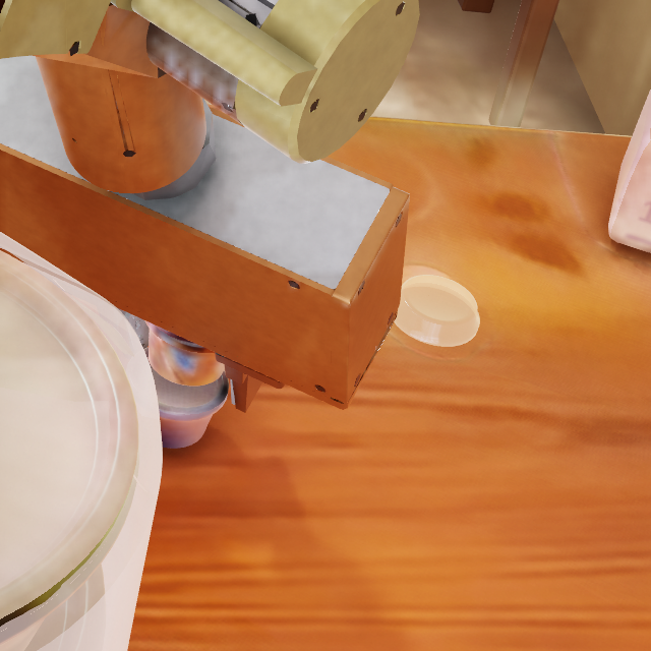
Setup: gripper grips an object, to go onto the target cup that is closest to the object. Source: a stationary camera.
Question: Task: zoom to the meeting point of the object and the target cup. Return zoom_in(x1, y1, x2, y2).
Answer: zoom_in(100, 280, 280, 460)
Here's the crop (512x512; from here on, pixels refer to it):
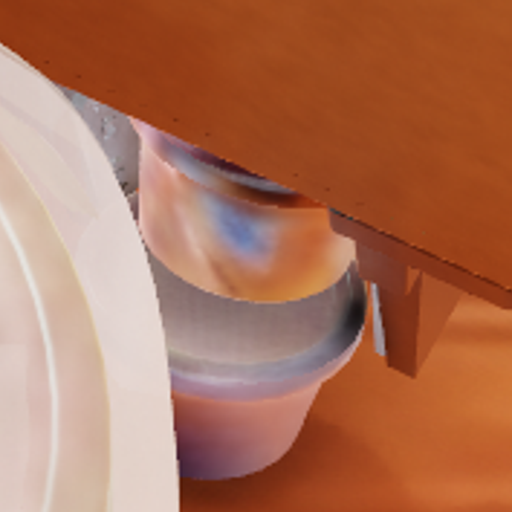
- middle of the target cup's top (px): [223, 275]
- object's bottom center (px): [244, 238]
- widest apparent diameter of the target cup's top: 296 px
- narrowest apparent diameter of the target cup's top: 194 px
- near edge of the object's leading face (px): [230, 303]
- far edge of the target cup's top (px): [243, 181]
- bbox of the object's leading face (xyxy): [136, 171, 350, 307]
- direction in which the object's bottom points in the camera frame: [-0.23, 0.79, 0.56]
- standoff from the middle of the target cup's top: 3.8 mm
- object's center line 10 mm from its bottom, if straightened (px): [256, 184]
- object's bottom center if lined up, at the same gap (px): [227, 255]
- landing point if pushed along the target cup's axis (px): [239, 258]

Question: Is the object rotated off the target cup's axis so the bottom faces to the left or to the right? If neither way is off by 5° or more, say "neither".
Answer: neither

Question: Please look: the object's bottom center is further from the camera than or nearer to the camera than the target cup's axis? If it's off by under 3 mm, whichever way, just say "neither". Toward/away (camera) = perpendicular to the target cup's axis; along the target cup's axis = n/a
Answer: further

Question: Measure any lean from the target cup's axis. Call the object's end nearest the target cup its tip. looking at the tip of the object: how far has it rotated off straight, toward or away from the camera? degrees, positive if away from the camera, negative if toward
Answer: -4°

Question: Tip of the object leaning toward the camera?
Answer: Yes
